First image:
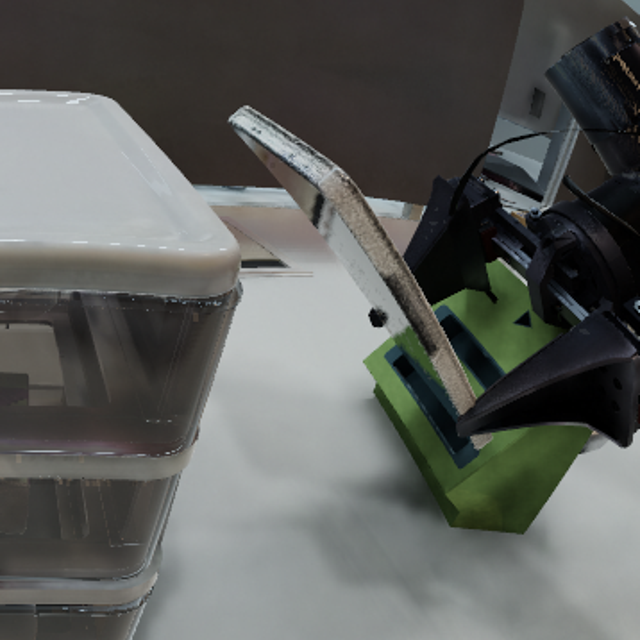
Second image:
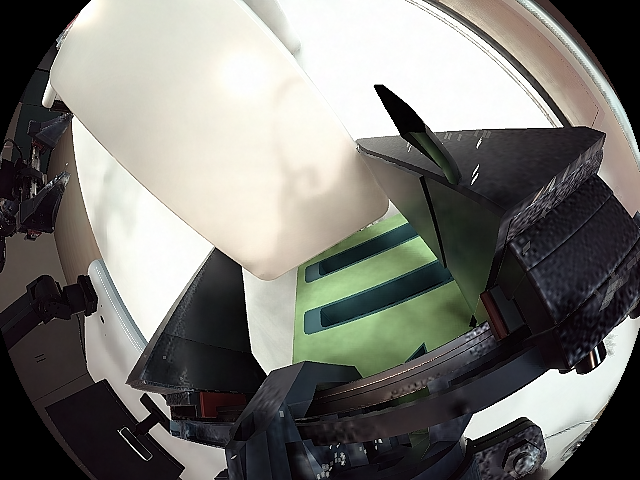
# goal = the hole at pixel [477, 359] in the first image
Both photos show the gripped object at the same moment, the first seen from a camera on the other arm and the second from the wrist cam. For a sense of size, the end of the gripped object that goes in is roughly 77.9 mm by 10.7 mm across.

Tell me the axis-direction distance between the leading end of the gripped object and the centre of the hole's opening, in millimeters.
22 mm
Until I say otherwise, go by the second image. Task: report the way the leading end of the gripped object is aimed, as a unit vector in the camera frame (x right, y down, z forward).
[0.57, 0.58, 0.58]
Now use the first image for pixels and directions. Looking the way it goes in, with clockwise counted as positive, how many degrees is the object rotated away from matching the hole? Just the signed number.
-2
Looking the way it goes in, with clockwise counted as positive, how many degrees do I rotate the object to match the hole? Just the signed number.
+2
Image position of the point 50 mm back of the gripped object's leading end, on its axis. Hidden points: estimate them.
[412, 332]
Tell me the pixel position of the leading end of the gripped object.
[446, 394]
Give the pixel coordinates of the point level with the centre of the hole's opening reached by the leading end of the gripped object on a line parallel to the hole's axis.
[464, 417]
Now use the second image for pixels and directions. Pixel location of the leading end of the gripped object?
[324, 245]
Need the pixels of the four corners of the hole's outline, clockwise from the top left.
[320, 308], [467, 247], [479, 264], [320, 328]
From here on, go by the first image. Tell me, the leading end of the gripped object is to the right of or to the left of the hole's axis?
Left
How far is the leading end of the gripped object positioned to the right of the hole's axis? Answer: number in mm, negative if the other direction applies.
-25
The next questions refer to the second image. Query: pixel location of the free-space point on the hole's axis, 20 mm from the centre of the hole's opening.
[384, 262]
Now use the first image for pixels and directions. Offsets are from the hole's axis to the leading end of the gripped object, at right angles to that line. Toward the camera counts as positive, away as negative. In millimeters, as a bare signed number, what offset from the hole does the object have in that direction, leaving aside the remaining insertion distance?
26
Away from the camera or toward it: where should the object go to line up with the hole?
Away from it
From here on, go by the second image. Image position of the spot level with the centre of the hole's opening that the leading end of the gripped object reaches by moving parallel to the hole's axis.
[342, 272]
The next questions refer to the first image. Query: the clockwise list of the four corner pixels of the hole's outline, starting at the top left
[435, 325], [450, 312], [523, 400], [505, 414]
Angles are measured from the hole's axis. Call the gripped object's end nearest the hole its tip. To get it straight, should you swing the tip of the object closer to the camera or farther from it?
closer
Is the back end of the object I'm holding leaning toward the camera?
Yes.
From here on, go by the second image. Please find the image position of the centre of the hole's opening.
[397, 290]
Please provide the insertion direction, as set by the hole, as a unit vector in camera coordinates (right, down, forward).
[0.48, 0.71, 0.52]
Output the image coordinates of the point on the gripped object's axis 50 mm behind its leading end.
[253, 173]
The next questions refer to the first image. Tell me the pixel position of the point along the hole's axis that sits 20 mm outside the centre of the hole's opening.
[461, 336]
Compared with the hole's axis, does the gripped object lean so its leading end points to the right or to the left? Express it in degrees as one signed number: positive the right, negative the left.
-7
